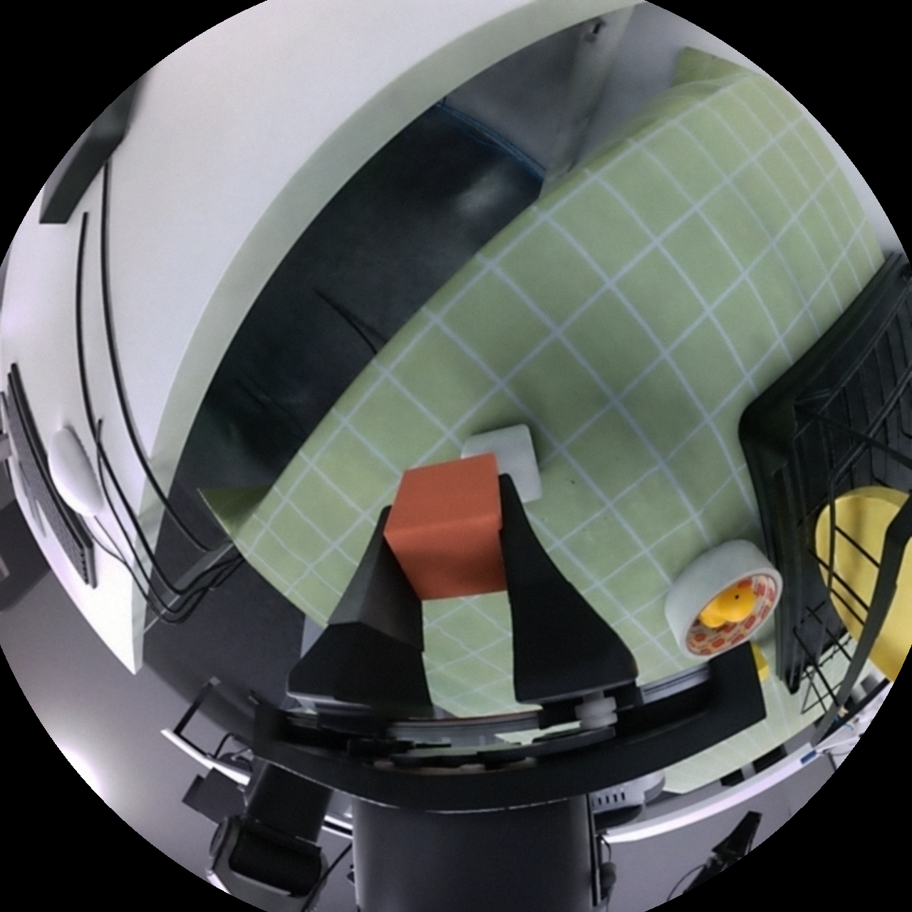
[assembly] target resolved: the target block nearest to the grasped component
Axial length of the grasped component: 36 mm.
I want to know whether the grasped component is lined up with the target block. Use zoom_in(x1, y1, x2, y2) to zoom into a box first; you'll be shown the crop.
zoom_in(310, 400, 550, 640)
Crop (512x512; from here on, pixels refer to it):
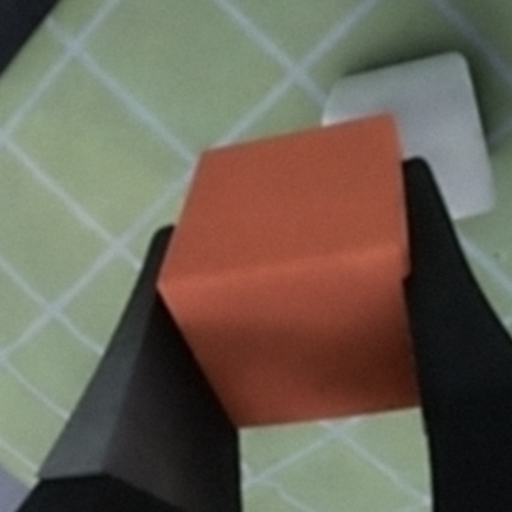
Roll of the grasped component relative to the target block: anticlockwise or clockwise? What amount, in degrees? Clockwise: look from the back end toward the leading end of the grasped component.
clockwise, 2°
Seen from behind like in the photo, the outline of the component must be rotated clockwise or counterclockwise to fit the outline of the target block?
counterclockwise
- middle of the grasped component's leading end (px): (320, 208)
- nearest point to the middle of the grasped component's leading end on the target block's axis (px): (408, 227)
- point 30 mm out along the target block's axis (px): (408, 231)
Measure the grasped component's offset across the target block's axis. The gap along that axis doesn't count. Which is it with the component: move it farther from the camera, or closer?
Move it farther from the camera, 1.3 mm.
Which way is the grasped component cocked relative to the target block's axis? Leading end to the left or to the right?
left
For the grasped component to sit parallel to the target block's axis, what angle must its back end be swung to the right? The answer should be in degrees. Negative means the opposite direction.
-6
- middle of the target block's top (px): (410, 166)
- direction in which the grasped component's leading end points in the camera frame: [0.05, -0.50, 0.86]
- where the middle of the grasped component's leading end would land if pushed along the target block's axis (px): (336, 149)
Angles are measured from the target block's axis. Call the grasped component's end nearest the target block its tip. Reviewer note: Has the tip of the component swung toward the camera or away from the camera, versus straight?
The tip has swung 9° toward the camera.
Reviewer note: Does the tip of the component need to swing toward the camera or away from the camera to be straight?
The tip needs to swing 9° away from the camera.
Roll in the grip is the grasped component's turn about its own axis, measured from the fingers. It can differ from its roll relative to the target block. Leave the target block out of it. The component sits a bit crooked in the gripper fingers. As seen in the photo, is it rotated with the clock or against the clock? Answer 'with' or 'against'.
with
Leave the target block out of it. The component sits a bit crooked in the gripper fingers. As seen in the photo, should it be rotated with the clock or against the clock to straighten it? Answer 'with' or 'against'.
against
